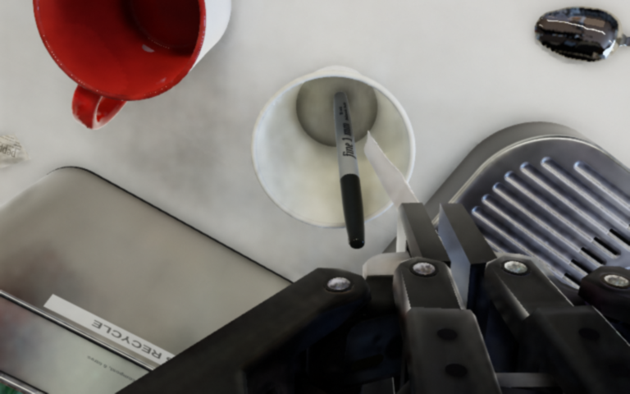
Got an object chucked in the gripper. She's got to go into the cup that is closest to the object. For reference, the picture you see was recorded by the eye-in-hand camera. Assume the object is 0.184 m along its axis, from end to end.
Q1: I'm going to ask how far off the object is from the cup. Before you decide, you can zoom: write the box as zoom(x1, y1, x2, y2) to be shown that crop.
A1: zoom(150, 0, 530, 380)
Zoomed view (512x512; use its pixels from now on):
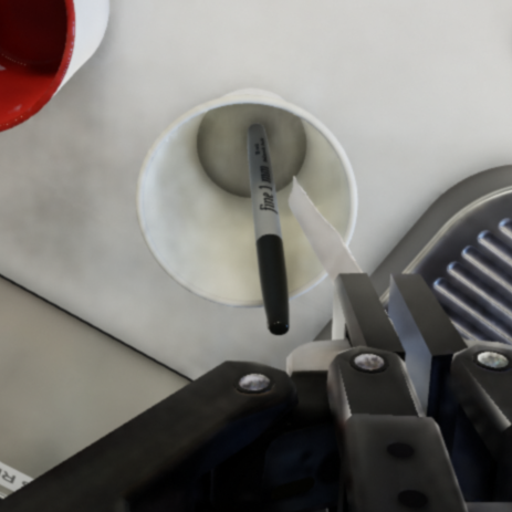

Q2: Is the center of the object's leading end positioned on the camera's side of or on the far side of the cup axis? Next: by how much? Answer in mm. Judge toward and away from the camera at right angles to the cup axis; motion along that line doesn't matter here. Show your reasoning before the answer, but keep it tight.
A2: Leading end at (294, 194), cup at (245, 207)
Gap along the axis ≈ 0.9 mm
Pushed straight in, it lands at (294, 193)
Its miss has a component of 12.9 px towards the camera
Scale that way ≈ 2.42 px/mm
Offset = 12.9 / 2.42 = 5.3 mm
Answer: 5.3 mm to the camera's side

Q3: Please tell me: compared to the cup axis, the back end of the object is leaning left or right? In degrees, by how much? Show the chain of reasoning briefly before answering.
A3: Leading end at (294, 194)
50 mm back along its center line: (309, 220)
If it were straight, that would be at (298, 235)
The difference has a component of 10.4 px right
At about 2.99 px/mm, that's 10.4 / 2.99 = 3.5 mm
Its back end leans asin(3.5 / 50) = 4° that way, so its leading end points left
Answer: 4° right

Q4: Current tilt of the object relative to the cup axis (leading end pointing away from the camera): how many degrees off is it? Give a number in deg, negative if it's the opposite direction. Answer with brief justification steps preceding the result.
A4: Leading end at (294, 194)
50 mm back along its center line: (309, 220)
If it were straight, that would be at (298, 235)
The difference has a component of 14.1 px towards the camera
At about 2.83 px/mm, that's 14.1 / 2.83 = 5.0 mm
Its back end leans asin(5.0 / 50) = 6° that way, so its leading end points away from the camera
Answer: 6

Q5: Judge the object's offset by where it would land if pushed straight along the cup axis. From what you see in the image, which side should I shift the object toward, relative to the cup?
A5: The left

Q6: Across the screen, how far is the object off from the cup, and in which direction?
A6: 19.3 mm to the right

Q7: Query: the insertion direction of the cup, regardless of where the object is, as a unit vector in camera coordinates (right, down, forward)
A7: [0.05, -0.36, 0.93]

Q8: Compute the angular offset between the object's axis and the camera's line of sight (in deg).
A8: 12

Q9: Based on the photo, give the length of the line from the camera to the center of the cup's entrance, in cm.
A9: 32.2 cm

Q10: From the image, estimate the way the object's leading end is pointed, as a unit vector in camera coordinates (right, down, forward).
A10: [-0.01, -0.26, 0.97]
